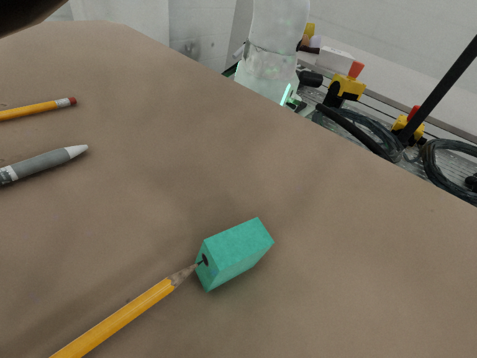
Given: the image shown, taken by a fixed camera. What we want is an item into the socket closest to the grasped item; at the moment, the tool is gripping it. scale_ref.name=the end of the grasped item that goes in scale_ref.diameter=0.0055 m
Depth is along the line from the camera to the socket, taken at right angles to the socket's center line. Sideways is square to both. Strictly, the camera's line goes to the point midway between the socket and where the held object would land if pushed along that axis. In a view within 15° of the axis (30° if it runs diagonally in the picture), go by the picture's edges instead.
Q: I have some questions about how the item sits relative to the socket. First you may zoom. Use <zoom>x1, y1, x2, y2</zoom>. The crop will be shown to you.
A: <zoom>130, 220, 230, 320</zoom>
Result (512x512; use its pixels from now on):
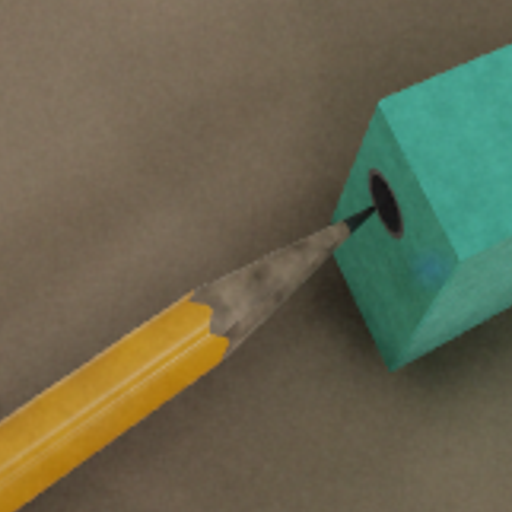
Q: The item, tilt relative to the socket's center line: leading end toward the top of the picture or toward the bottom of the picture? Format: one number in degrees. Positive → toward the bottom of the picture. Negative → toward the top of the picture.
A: -9.4
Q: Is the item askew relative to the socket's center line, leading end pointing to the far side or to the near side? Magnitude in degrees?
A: Far side, 0.5°
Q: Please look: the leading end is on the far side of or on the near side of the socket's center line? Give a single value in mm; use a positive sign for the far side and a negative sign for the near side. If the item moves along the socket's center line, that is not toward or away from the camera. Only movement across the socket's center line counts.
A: 1.9
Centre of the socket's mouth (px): (385, 203)
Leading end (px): (375, 207)
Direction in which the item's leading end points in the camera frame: [0.73, -0.38, 0.56]
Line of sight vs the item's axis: 72.2°
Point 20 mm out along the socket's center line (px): (200, 291)
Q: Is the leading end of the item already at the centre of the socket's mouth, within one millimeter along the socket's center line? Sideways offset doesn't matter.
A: Yes
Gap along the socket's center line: 0.5 mm
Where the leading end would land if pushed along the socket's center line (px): (379, 205)
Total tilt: 9.4°
